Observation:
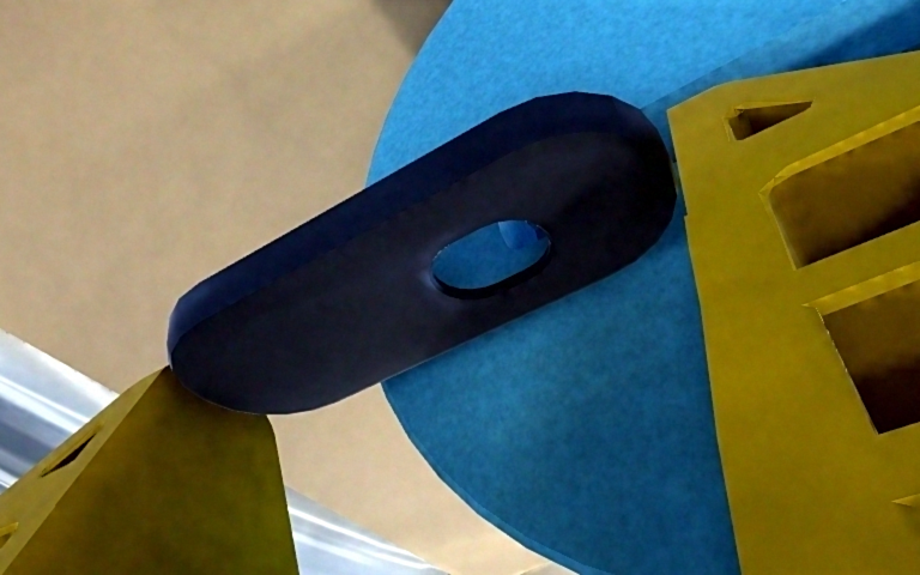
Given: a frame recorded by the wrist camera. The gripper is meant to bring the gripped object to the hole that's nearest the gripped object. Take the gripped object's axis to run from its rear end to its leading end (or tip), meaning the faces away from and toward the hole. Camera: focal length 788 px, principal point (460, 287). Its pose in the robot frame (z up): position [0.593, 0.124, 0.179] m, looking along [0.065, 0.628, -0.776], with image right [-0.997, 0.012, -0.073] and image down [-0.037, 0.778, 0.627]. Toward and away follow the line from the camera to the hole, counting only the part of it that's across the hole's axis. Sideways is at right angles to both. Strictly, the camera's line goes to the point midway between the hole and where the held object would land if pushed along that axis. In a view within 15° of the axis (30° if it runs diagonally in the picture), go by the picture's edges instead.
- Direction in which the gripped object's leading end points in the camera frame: [0.51, 0.47, 0.72]
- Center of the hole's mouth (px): (722, 107)
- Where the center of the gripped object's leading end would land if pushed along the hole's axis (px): (511, 361)

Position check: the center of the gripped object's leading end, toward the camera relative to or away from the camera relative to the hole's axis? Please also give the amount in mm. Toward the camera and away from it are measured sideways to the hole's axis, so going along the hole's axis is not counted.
Toward, 7.4 mm

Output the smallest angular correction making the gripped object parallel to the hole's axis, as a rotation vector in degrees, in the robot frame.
[-4, -2, 2]

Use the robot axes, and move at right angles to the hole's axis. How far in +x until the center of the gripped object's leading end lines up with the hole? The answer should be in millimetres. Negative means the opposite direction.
-21.2

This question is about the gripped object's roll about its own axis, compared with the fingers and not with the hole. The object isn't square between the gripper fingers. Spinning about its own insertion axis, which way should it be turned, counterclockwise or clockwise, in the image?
clockwise

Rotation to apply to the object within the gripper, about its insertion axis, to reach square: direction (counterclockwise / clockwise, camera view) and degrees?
clockwise, 2°

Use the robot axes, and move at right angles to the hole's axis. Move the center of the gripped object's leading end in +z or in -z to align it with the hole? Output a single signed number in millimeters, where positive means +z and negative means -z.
-17.2
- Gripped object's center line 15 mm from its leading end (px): (374, 254)

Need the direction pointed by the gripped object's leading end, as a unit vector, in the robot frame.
[-0.48, 0.82, -0.30]
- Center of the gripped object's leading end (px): (464, 330)

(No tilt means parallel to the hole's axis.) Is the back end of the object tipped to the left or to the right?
right

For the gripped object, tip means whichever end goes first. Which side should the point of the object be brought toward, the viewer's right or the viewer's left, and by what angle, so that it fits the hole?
The viewer's right, 4°

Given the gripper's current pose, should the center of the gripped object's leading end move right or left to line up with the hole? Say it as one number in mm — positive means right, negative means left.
34.2

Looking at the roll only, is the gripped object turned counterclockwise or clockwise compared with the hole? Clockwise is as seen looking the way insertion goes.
Counterclockwise

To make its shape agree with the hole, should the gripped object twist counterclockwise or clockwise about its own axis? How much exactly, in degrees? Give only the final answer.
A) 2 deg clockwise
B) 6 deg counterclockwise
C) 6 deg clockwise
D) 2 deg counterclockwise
A

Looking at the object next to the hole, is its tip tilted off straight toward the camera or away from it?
Its tip is tilted off toward the camera.

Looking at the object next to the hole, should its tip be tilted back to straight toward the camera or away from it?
Its tip should be tilted back away from the camera.
